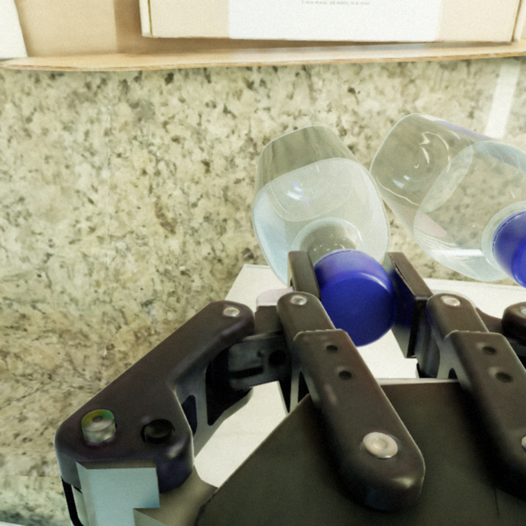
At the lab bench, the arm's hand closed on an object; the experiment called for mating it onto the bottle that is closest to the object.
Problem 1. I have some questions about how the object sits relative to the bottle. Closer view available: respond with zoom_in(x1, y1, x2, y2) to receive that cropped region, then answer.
zoom_in(270, 200, 410, 340)
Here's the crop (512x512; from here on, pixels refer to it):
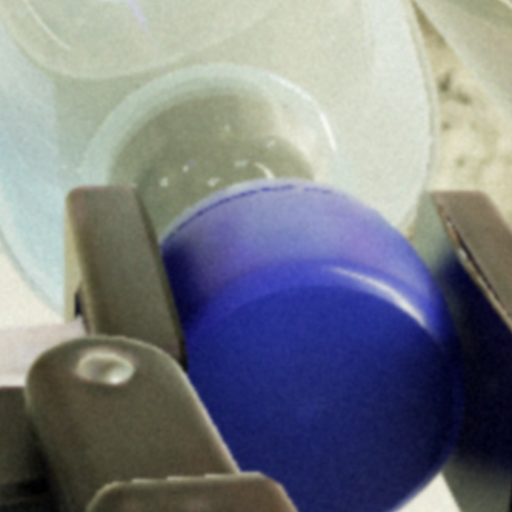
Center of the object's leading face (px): (271, 305)
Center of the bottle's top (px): (235, 262)
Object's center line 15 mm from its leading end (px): (296, 378)
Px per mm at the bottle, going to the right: 9.2
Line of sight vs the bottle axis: 26°
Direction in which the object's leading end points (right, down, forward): [0.01, -0.41, 0.91]
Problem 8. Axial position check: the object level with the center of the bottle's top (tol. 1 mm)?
No
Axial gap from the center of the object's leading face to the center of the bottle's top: 16.7 mm
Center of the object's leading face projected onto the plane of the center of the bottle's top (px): (249, 236)
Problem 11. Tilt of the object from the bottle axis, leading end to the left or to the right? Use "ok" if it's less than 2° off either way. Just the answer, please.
ok
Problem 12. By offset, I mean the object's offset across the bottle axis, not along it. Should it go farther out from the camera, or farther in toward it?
Farther out from the camera, 2.5 mm.
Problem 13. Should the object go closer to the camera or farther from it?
Farther
